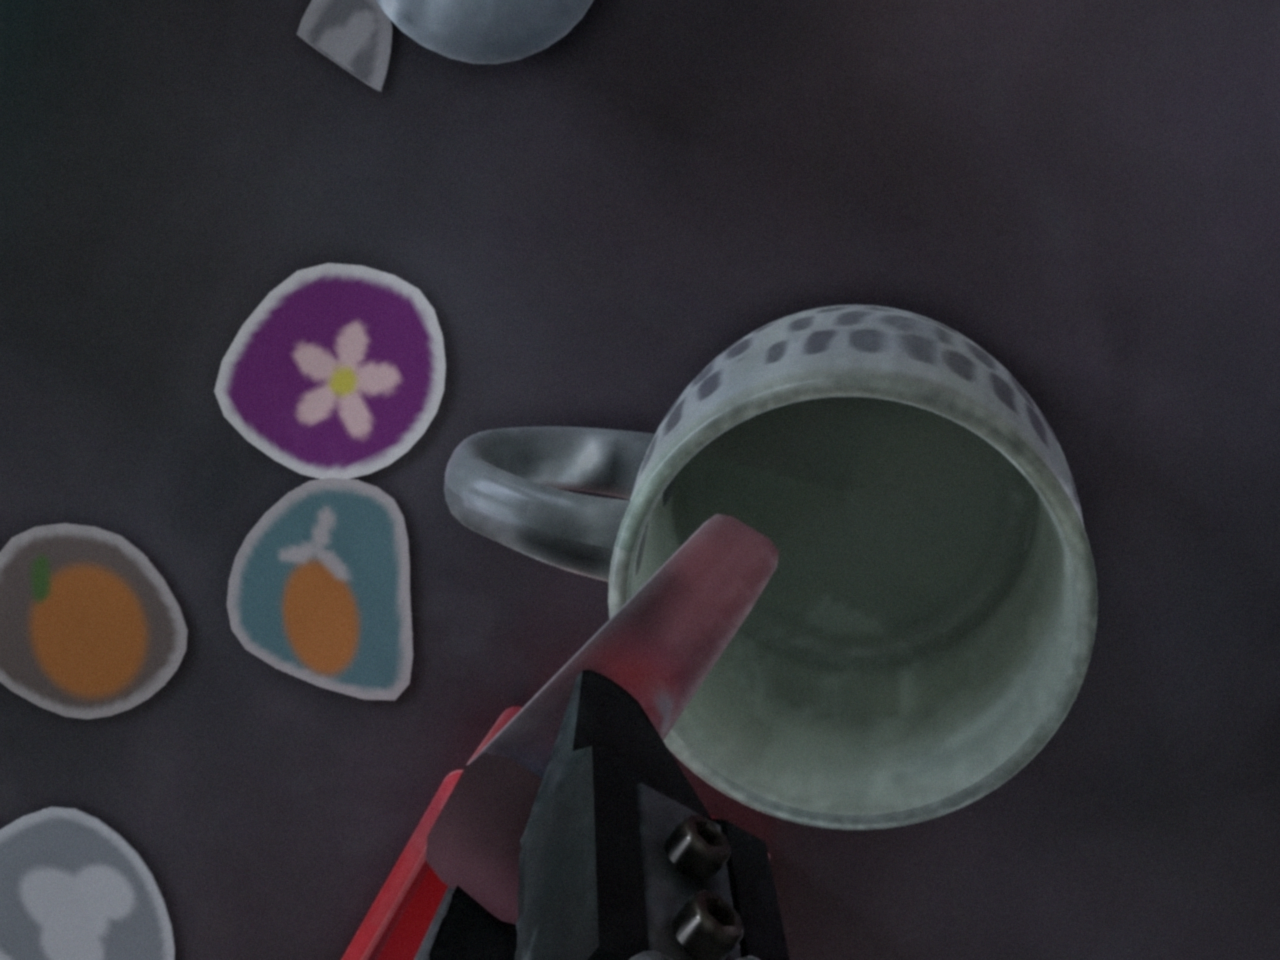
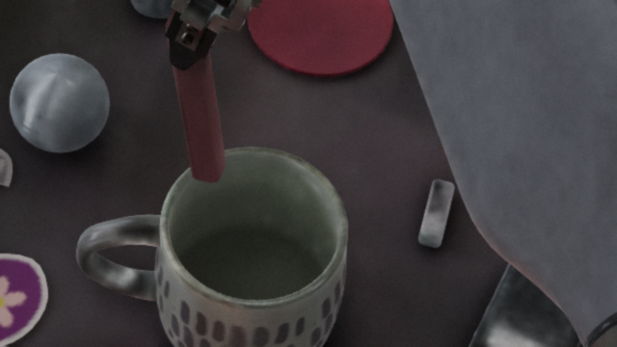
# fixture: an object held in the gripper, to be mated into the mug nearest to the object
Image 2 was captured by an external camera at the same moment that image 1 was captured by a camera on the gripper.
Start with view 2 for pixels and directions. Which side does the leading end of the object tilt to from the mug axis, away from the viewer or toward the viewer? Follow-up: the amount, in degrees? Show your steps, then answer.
Leading end at (209, 168)
50 mm back along its center line: (198, 106)
If it were straight, that would be at (211, 110)
The difference has a component of 3.7 px away from the viewer
At about 1.74 px/mm, that's 3.7 / 1.74 = 2.1 mm
Its back end leans asin(2.1 / 50) = 2° that way, so its leading end points toward the viewer
Answer: toward, 2 degrees
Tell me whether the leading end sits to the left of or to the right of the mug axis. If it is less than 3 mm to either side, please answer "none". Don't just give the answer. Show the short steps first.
Leading end at (209, 168), mug at (254, 224)
Gap along the axis ≈ 28.5 mm
Pushed straight in, it lands at (207, 198)
Its miss has a component of 48.9 px to the left
Scale that way ≈ 1.97 px/mm
Offset = 48.9 / 1.97 = 24.8 mm
Answer: left
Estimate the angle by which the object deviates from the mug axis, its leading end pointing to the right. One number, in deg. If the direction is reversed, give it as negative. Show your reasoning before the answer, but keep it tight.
Leading end at (209, 168)
50 mm back along its center line: (198, 106)
If it were straight, that would be at (211, 110)
The difference has a component of 13.4 px to the left
At about 2.12 px/mm, that's 13.4 / 2.12 = 6.3 mm
Its back end leans asin(6.3 / 50) = 7° that way, so its leading end points to the right
Answer: 7
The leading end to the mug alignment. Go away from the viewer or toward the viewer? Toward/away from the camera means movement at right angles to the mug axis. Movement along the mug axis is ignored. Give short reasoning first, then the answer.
View 2: leading end at (209, 168), mug at (254, 224)
View 1: leading end at (727, 566), mug at (846, 613)
Let g be the gap along the axis, d the offset away from view 2's camera, and s the offset to the right in view 2
s ≈ -24.8 mm
In view 2 it looks 25.5 mm out along the axis: 0.52 g + 0.85 d + 0.02 s = 25.5
In view 1 it looks -7.3 mm out along the axis: 0.36 g - 0.91 d + 0.22 s = -7.3
Solving: g = 28.3 mm, d = 13.2 mm
Answer: toward
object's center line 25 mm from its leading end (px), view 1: (696, 605)
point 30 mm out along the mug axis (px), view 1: (844, 674)
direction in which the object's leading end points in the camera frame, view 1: [0.26, -0.19, 0.95]
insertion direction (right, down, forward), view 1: [0.15, -0.27, 0.95]
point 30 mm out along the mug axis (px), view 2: (257, 192)
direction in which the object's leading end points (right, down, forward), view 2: [0.05, 0.58, 0.81]
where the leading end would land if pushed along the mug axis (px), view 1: (741, 518)
